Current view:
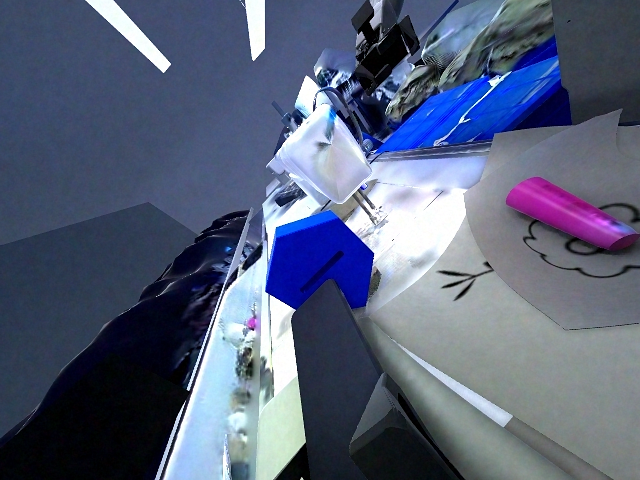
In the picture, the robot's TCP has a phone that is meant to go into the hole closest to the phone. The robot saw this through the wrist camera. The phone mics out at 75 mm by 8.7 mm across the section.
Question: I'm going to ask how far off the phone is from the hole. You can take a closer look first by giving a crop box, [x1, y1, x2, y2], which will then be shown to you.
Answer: [100, 120, 460, 480]
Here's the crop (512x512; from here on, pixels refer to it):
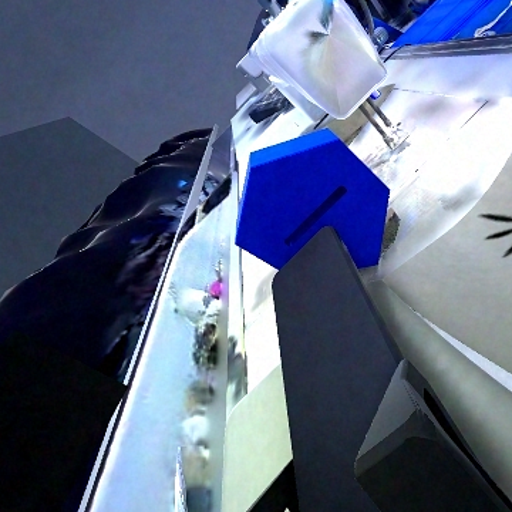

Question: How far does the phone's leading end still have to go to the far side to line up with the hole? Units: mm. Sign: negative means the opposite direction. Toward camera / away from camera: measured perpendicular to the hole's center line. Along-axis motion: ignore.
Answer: -16.5

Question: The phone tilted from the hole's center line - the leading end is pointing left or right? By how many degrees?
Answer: 0°

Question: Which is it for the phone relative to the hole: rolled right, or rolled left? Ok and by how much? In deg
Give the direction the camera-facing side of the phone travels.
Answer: left, 1°

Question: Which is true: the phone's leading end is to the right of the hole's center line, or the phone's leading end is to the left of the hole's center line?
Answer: left

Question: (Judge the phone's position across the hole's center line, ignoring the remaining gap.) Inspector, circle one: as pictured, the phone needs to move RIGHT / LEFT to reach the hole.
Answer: Right
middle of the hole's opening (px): x=315, y=216
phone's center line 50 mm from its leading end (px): x=315, y=299
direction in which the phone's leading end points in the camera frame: [-0.23, -0.40, 0.89]
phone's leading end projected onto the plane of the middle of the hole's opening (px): x=297, y=238
